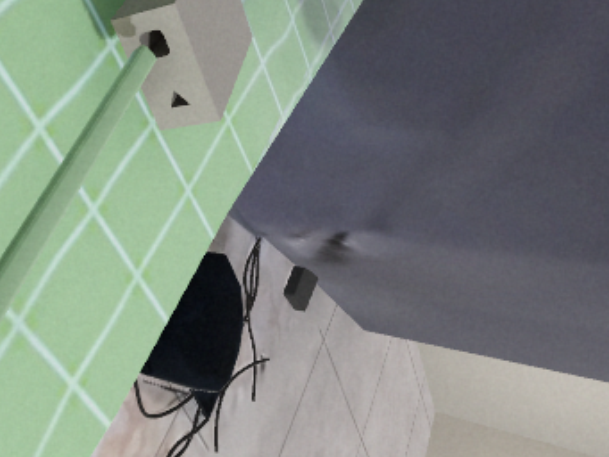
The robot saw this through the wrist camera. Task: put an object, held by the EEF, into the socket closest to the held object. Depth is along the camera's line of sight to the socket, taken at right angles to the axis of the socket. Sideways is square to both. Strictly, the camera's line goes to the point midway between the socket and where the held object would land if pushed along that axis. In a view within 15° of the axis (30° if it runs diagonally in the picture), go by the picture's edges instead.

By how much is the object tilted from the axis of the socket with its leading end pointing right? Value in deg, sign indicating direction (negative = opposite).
-1

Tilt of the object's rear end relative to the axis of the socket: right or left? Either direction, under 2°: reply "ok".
ok

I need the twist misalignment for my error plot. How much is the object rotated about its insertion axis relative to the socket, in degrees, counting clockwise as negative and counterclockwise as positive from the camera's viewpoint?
21°

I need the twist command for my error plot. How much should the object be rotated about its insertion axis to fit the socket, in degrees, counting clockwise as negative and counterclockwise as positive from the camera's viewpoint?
-21°

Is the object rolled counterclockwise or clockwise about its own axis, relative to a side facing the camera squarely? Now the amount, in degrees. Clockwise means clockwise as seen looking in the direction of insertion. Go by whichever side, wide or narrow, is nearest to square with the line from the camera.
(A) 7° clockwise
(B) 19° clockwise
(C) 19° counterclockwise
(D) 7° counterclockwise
B

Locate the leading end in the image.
(145, 54)

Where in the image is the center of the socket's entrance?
(154, 44)

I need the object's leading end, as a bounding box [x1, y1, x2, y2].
[131, 41, 159, 67]

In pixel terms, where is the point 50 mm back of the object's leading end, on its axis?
(82, 156)

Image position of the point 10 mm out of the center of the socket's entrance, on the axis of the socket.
(144, 60)

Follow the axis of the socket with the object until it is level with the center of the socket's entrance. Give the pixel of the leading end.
(153, 42)

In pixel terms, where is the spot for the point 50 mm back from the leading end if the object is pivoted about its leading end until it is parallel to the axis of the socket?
(79, 156)
